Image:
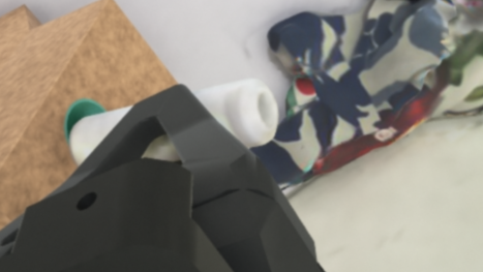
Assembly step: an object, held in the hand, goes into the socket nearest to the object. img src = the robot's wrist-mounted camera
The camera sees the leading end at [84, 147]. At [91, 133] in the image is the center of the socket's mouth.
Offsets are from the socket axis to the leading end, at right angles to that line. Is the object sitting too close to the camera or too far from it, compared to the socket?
Too close

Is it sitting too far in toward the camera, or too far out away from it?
Too far in toward the camera

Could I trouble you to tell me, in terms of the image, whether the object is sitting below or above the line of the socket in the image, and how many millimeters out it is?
Below, 3 mm

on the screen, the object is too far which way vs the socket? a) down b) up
a

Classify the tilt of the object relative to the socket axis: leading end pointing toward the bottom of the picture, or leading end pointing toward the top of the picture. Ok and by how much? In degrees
4 degrees up

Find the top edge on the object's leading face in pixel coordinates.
[78, 121]

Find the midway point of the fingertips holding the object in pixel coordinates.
[179, 123]

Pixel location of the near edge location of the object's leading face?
[66, 153]

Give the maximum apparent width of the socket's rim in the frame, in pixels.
66

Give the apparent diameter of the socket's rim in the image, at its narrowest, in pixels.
45

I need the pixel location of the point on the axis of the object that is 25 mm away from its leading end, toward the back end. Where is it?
[156, 132]

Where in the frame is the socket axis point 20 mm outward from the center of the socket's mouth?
[145, 116]

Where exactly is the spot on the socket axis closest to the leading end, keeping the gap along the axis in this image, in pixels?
[99, 131]
